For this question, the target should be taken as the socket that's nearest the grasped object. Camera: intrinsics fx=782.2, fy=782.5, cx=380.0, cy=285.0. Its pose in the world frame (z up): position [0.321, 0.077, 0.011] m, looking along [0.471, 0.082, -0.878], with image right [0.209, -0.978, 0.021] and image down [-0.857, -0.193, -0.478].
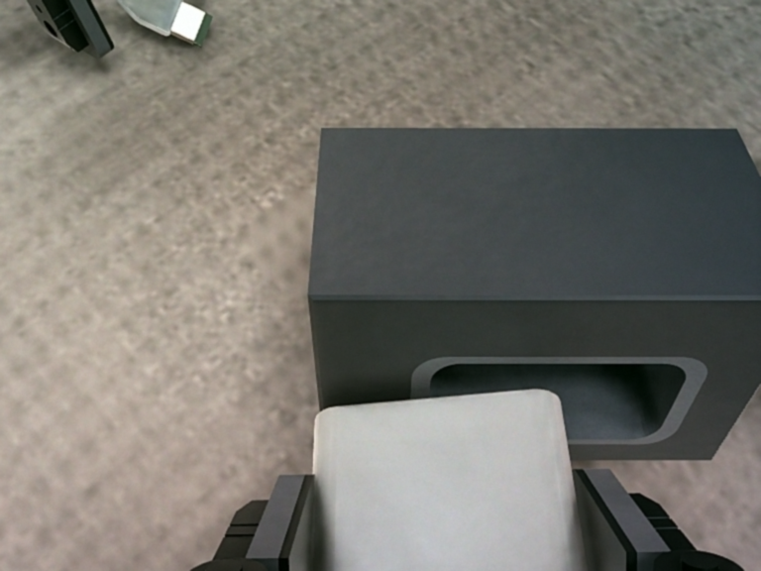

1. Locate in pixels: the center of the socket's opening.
(550, 404)

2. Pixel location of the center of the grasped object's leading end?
(439, 426)

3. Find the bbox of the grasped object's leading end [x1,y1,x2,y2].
[309, 384, 560, 460]

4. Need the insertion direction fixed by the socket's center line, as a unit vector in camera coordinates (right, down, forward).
[0.00, -0.75, 0.66]

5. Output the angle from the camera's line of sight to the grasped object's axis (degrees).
65 degrees

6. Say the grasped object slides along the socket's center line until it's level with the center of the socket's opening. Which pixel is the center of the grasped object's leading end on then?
(438, 416)

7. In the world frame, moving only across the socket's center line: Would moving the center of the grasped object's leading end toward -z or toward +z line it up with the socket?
+z

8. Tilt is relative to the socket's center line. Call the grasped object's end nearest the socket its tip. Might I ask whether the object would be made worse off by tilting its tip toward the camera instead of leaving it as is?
Yes

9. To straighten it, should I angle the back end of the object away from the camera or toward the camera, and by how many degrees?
Toward the camera, 6 degrees

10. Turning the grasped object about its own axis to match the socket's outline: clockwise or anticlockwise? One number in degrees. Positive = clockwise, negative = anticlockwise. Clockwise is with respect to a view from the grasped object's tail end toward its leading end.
10

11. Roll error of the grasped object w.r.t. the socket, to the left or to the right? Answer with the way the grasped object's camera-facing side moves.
Left

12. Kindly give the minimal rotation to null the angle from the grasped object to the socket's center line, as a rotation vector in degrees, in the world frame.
[-1, 6, -1]

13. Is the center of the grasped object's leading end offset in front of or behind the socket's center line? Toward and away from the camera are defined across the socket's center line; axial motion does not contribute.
Behind

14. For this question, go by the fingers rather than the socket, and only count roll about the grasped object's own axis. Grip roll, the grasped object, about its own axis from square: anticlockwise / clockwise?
Anticlockwise

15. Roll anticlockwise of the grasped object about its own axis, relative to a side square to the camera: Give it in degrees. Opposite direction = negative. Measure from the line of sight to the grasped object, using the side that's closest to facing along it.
5

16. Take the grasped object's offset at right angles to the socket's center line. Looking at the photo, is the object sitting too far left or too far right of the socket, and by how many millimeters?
Too far left, 24 mm

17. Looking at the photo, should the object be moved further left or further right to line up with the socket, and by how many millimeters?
Further right, 24 mm

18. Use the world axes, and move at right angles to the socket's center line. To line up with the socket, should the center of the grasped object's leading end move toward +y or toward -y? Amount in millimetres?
-y, 22 mm
